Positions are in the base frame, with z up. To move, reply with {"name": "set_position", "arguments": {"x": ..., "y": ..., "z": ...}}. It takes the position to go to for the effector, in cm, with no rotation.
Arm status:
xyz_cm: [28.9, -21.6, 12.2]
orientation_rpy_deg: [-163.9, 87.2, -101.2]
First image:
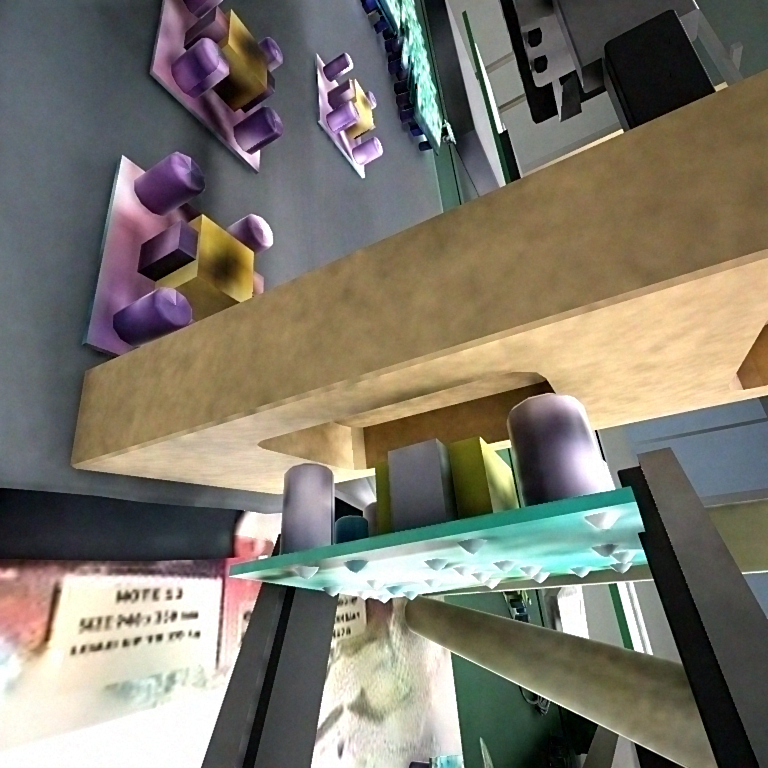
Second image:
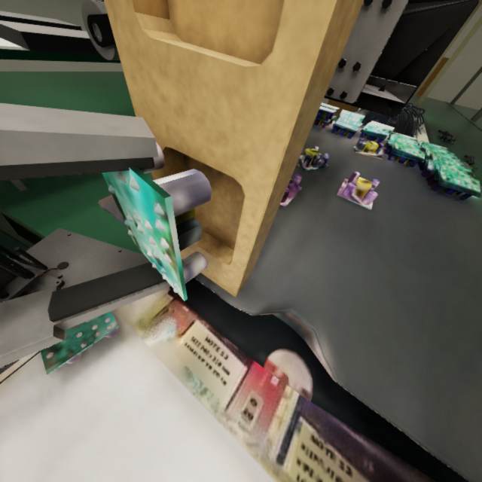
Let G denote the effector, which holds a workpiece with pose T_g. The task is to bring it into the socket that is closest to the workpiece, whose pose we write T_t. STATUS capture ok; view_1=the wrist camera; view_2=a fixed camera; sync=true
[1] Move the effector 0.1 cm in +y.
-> {"name": "set_position", "arguments": {"x": 28.9, "y": -21.5, "z": 12.2}}

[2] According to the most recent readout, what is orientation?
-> [-163.9, 87.2, -101.2]
